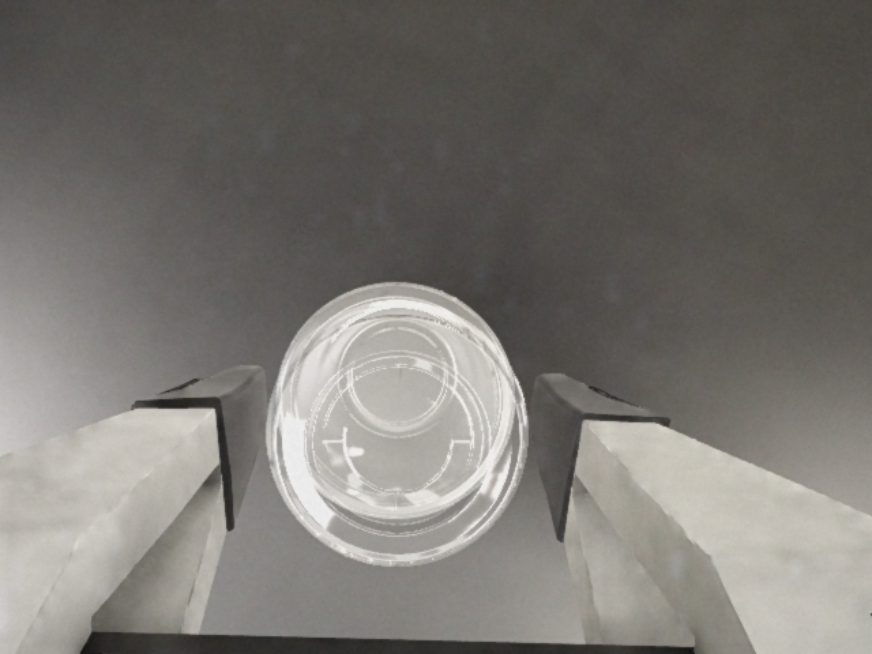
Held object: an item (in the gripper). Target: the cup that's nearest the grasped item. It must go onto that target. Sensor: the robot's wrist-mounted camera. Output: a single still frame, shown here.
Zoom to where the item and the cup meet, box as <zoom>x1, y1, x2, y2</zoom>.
<zoom>100, 124, 630, 654</zoom>
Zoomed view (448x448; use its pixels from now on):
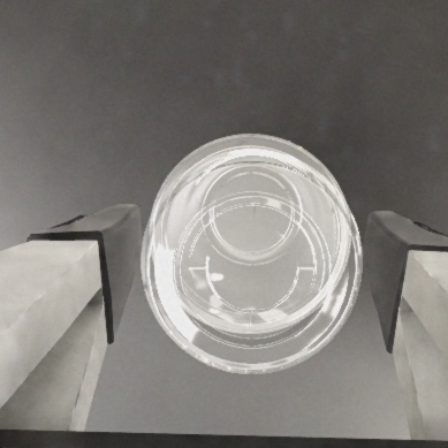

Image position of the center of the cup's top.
[250, 235]

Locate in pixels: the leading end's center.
[252, 262]

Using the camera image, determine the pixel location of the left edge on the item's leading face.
[138, 263]

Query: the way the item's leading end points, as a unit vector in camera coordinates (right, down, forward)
[-0.03, -0.07, 1.00]

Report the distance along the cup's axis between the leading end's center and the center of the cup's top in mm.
Unclear when looking along the axis: roughly 0 to 12 mm. A side view would help.

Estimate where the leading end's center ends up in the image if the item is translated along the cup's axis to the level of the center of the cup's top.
[252, 259]

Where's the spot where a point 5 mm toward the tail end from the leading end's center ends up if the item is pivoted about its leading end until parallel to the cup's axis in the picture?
[251, 267]

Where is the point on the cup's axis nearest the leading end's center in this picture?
[250, 237]

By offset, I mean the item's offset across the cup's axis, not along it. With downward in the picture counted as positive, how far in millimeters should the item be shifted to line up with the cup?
-5.3 mm

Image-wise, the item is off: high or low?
Low

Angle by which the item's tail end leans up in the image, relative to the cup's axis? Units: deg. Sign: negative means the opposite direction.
1

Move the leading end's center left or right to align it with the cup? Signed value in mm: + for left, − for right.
0.4

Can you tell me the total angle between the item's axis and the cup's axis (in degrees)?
1°
